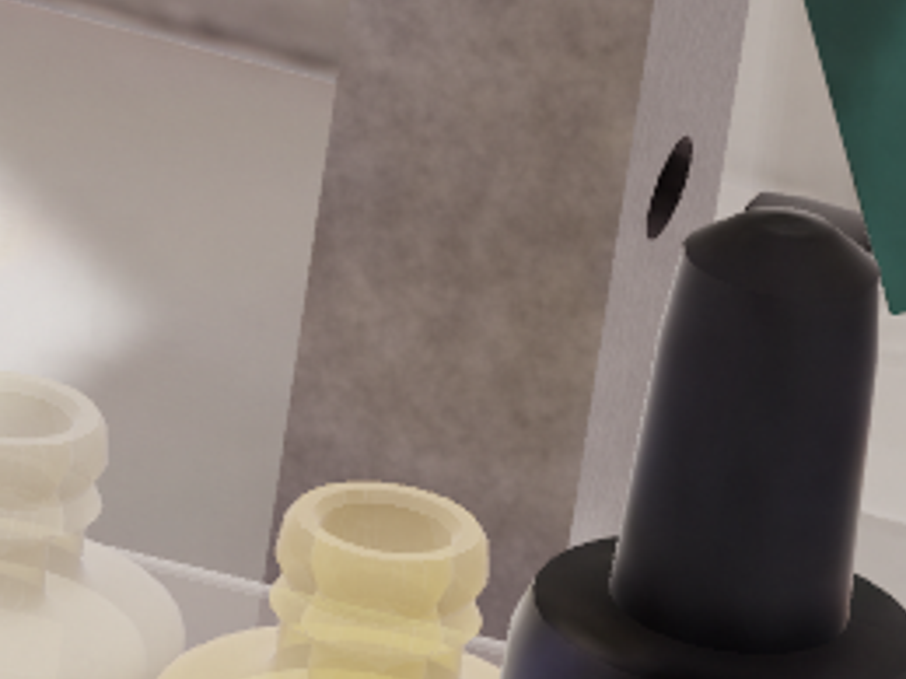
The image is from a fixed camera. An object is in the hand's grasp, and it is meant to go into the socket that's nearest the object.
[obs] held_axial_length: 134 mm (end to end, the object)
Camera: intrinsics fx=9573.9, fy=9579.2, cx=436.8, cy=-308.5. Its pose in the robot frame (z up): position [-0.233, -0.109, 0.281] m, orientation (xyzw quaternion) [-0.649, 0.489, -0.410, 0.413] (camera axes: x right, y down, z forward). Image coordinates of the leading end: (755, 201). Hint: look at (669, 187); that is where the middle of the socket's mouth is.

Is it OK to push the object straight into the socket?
Not yet. Tilt the object's tail end 3 degrees toward the top of the picture and 6 degrees further from the camera, pivoting on its leading end. Shift the object 4.7 mm further from the camera. Then guide it straight in.

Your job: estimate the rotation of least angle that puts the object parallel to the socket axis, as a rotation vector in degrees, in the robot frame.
[0, 0, 7]

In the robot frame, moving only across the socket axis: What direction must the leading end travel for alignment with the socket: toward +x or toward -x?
+x

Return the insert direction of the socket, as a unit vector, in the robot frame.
[0.12, 0.99, 0.00]

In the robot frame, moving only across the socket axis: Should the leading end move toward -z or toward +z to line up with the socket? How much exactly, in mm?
-z, 2.2 mm

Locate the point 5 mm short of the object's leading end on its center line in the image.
(825, 222)

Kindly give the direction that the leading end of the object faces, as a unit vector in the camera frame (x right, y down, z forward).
[-0.90, -0.25, 0.35]

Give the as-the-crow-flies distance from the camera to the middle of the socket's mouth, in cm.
63.3 cm

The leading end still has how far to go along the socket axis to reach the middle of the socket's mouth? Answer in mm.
6.8 mm

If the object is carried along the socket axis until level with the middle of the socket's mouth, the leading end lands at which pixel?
(656, 178)

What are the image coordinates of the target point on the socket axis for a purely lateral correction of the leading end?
(767, 210)

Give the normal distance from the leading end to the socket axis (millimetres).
4.7 mm
